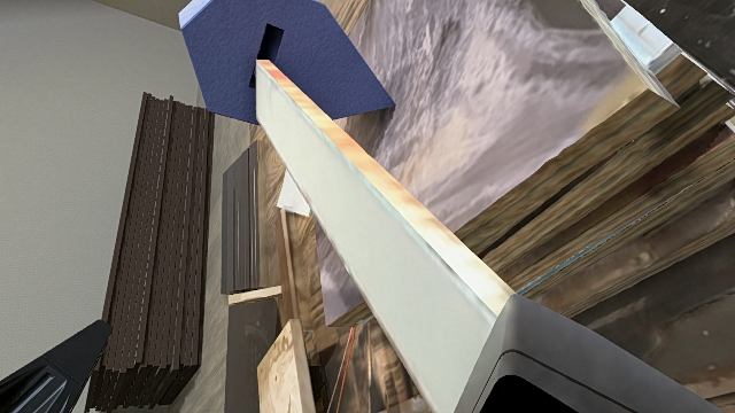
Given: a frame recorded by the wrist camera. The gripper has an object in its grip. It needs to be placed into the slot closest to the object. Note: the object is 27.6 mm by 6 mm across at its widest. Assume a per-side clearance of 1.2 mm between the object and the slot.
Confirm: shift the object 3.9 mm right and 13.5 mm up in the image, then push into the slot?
Not yet. Roll the object 16.1° clockwise, as seen from its tail end. Then make that move, and push it straight in.
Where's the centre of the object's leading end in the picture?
(262, 89)
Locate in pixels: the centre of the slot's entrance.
(266, 59)
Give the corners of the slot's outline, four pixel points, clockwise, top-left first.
(266, 23), (284, 30), (265, 92), (248, 86)
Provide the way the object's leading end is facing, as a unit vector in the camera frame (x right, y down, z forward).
[-0.40, -0.48, 0.78]
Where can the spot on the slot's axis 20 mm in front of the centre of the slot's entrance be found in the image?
(274, 69)
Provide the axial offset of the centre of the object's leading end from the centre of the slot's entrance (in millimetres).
1.6 mm
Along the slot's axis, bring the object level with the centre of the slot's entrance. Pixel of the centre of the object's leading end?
(261, 88)
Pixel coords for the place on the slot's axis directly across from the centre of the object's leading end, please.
(266, 59)
